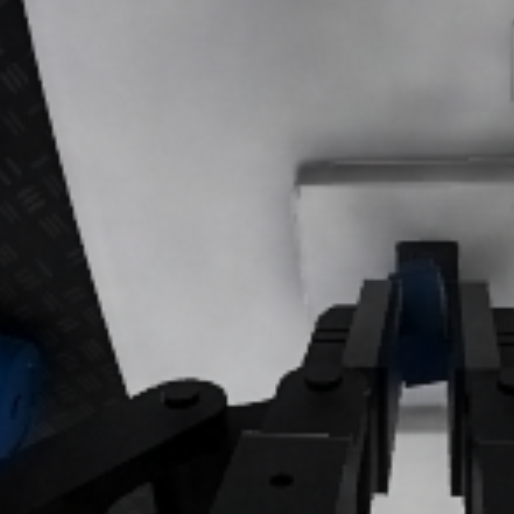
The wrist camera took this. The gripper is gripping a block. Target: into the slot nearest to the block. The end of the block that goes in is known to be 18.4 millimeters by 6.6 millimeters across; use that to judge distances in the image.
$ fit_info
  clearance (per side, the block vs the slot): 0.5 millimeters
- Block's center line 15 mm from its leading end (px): [424, 332]
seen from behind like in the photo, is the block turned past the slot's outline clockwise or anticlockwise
anticlockwise
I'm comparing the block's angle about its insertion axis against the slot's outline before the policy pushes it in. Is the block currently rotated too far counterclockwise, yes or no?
Yes.
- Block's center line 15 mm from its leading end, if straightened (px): [424, 351]
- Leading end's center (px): [425, 302]
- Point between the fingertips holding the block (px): [424, 346]
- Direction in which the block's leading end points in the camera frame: [0.04, -0.33, 0.94]
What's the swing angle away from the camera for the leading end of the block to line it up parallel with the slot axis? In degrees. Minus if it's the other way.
-15.1
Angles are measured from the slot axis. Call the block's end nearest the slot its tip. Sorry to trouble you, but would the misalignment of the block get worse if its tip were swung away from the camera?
Yes
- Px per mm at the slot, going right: 5.0
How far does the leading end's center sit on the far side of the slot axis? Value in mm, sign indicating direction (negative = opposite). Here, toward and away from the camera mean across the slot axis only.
+0.1
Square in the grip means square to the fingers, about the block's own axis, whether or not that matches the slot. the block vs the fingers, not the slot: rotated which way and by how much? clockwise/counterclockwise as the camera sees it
counterclockwise, 13.2°
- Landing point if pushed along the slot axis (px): [426, 292]
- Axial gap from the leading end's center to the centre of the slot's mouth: 3.2 mm
